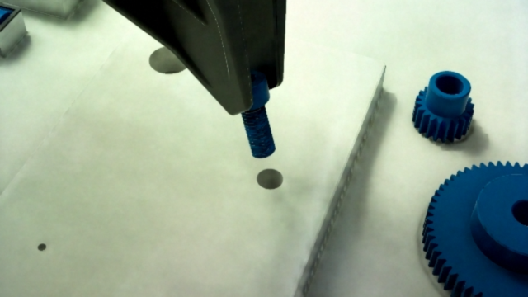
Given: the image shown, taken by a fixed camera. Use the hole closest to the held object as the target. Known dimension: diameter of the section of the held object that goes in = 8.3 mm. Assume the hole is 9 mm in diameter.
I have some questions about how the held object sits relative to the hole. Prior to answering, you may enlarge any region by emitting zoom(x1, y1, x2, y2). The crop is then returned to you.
zoom(210, 100, 330, 220)
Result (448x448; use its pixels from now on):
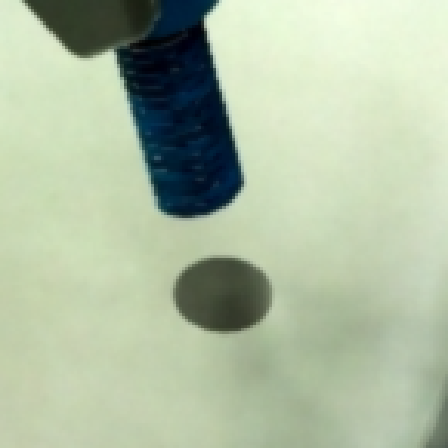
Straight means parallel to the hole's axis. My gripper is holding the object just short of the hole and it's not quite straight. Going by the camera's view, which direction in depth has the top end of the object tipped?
Away from the camera
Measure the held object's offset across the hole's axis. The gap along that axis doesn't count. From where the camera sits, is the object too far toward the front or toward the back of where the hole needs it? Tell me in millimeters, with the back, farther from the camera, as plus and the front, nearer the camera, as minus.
+2.7 mm
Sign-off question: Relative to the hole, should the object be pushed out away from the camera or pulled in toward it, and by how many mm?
In toward the camera, 2.7 mm
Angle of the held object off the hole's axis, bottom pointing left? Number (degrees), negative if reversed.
-12.7
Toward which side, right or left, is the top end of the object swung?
left
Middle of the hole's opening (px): (223, 293)
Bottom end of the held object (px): (200, 192)
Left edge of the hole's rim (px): (174, 292)
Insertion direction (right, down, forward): [-0.01, 0.67, 0.74]
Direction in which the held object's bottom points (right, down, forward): [0.20, 0.81, 0.55]
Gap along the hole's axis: 1.09 cm
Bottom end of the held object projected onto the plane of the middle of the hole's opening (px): (199, 270)
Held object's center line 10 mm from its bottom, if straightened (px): (202, 117)
